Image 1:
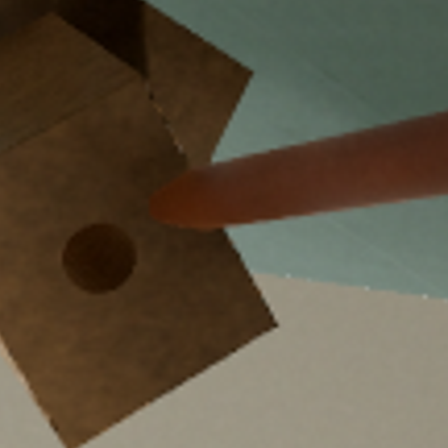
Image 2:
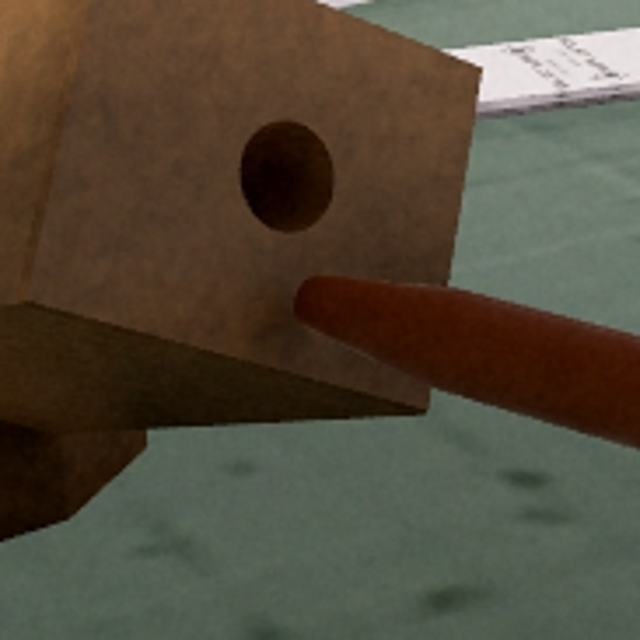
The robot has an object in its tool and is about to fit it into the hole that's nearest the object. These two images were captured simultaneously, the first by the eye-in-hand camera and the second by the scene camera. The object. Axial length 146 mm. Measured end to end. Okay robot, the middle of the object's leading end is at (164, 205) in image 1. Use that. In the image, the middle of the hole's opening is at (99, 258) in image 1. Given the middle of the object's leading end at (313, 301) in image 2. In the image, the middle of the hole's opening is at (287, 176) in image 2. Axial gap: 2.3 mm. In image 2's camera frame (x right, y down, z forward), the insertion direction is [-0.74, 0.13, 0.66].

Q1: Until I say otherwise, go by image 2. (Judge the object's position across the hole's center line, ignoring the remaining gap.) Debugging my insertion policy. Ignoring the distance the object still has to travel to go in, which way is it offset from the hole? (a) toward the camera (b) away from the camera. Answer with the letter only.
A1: a
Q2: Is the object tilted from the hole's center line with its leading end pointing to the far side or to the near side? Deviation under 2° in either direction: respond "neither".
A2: near side
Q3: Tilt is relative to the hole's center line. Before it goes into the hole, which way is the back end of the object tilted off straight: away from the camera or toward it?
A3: The back end is tilted 6° away from the camera.
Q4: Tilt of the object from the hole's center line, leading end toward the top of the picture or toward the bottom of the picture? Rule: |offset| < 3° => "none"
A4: up
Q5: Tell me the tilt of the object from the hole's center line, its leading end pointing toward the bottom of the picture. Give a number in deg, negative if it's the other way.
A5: -15
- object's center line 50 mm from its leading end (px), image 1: (350, 168)
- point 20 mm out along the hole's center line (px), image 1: (143, 305)
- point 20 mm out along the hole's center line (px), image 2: (484, 145)
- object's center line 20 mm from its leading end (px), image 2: (542, 363)
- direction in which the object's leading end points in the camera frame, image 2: [-0.81, -0.14, 0.57]
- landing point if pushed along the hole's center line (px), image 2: (292, 303)
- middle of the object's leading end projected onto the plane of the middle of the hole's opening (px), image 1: (159, 201)
